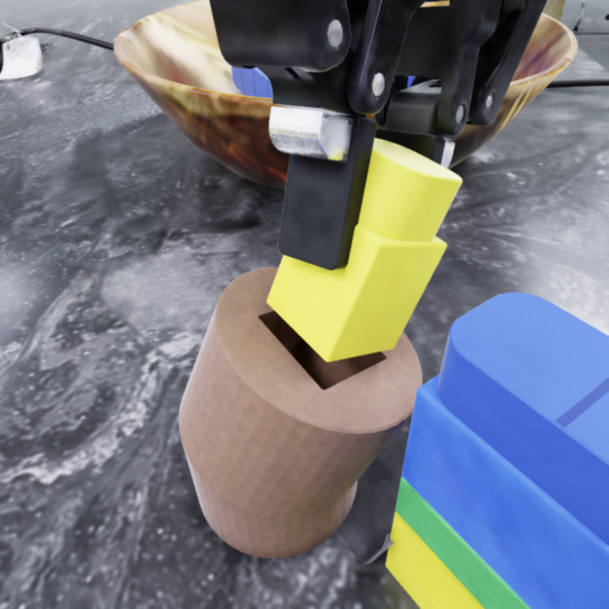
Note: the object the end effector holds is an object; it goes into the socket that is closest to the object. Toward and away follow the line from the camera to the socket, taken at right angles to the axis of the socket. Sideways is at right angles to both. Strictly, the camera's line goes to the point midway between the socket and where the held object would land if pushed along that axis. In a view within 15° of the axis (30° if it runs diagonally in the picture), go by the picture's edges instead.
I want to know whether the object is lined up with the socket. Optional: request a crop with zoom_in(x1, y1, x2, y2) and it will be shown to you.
zoom_in(180, 100, 560, 480)
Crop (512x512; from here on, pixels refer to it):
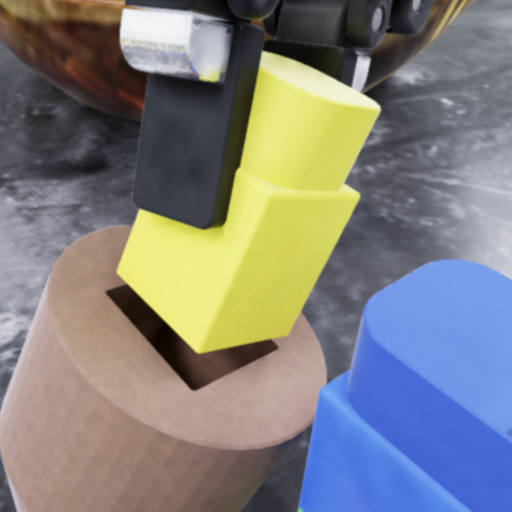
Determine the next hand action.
Tilt the object's back end 5° right and 9° toward the camera, pivoting on its leading end. Twist it 7° counterclockwise, as seen from its back end. Then push it straight in.
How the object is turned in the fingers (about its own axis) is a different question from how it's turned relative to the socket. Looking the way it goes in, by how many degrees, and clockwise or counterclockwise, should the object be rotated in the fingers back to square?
It should be rotated 6° counterclockwise back to square.
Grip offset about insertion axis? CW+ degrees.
+6°
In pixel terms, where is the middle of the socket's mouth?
[194, 320]
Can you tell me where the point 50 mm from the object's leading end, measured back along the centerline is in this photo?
[292, 102]
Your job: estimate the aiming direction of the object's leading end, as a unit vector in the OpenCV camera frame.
[-0.34, 0.83, 0.44]
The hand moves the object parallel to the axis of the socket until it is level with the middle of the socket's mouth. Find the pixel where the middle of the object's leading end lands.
[194, 319]
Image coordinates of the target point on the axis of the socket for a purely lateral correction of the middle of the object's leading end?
[202, 305]
